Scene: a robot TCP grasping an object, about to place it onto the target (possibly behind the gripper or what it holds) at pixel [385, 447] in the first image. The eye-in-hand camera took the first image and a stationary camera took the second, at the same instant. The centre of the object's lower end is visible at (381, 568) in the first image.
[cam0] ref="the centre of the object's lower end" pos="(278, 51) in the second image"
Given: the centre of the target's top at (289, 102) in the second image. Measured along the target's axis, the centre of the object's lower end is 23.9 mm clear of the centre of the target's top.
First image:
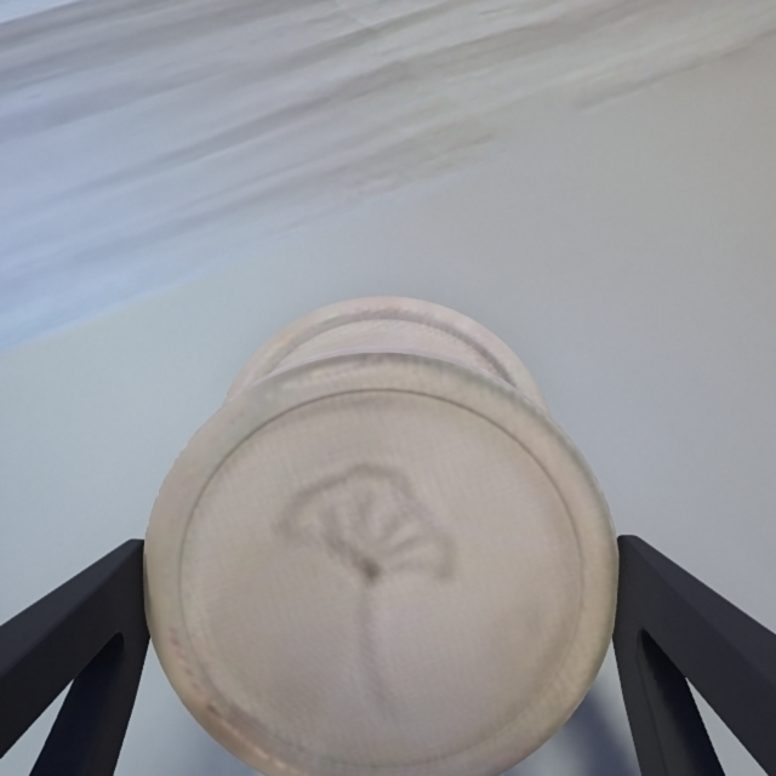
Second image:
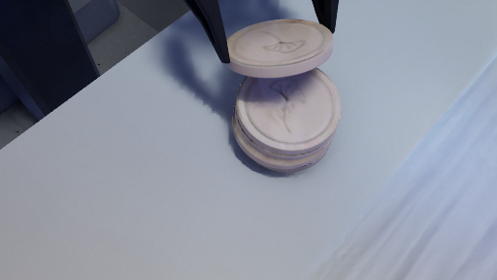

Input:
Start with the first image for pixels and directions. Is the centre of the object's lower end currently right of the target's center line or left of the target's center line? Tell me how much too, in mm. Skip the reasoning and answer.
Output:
0.9 mm left

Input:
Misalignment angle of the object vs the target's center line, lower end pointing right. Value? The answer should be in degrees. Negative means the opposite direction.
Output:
1

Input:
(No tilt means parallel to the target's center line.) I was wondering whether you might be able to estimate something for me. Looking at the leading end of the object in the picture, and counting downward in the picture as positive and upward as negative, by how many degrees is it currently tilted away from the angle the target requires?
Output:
-30°

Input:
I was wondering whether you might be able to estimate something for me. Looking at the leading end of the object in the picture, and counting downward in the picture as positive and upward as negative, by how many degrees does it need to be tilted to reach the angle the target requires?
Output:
+30°

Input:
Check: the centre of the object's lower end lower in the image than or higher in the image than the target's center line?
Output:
Lower

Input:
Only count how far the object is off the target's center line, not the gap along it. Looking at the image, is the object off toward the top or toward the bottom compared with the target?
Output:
It's off toward the bottom of the image.
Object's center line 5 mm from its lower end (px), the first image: (380, 580)
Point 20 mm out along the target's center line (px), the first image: (386, 418)
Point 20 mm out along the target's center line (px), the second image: (292, 87)
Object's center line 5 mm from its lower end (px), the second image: (277, 45)
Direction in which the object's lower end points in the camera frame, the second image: [0.13, 0.80, 0.59]
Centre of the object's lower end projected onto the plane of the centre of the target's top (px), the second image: (274, 70)
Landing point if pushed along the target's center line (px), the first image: (380, 581)

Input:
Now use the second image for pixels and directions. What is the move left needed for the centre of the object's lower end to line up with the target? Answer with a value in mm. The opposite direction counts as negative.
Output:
-15.6
